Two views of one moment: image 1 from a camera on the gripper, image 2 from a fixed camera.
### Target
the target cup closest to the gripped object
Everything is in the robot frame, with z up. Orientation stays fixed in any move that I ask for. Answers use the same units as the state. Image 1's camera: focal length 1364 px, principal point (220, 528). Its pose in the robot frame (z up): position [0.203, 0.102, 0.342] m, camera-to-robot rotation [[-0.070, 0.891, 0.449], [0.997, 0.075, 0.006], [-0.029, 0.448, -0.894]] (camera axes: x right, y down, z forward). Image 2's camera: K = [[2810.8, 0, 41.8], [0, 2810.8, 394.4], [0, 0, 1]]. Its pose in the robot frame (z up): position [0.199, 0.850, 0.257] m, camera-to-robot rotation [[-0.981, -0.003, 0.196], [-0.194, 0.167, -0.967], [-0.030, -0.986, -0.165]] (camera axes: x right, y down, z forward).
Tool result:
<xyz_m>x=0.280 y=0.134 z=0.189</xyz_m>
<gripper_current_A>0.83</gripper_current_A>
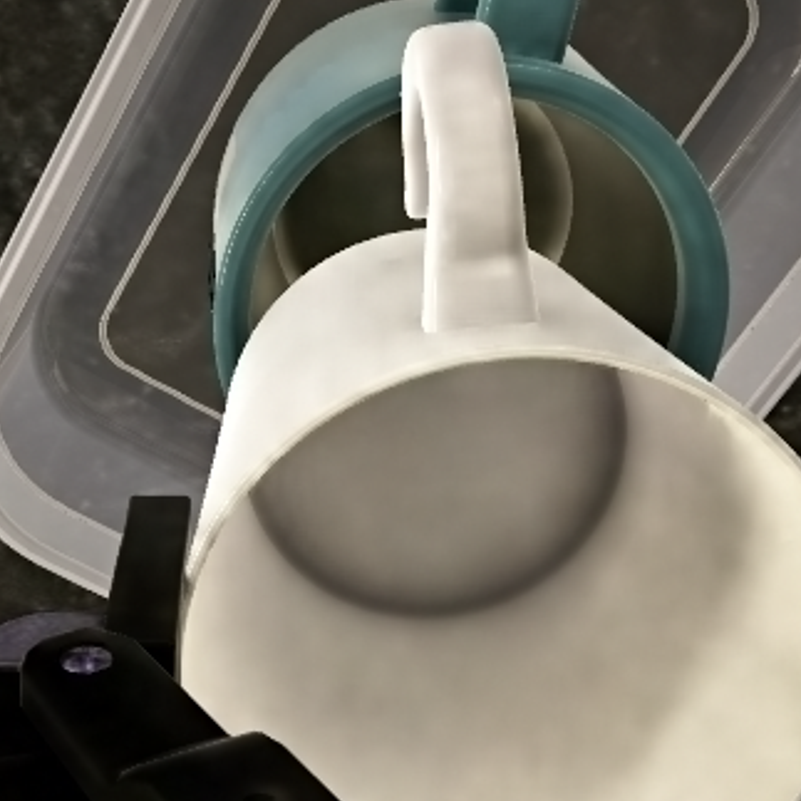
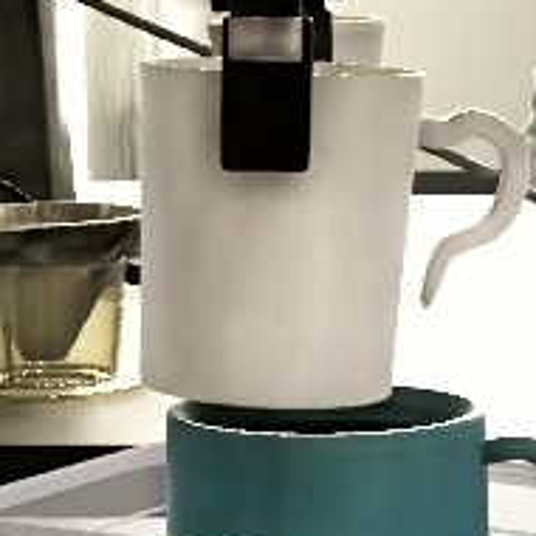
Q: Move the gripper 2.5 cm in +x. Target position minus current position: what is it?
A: x=0.025 y=0.000 z=0.000
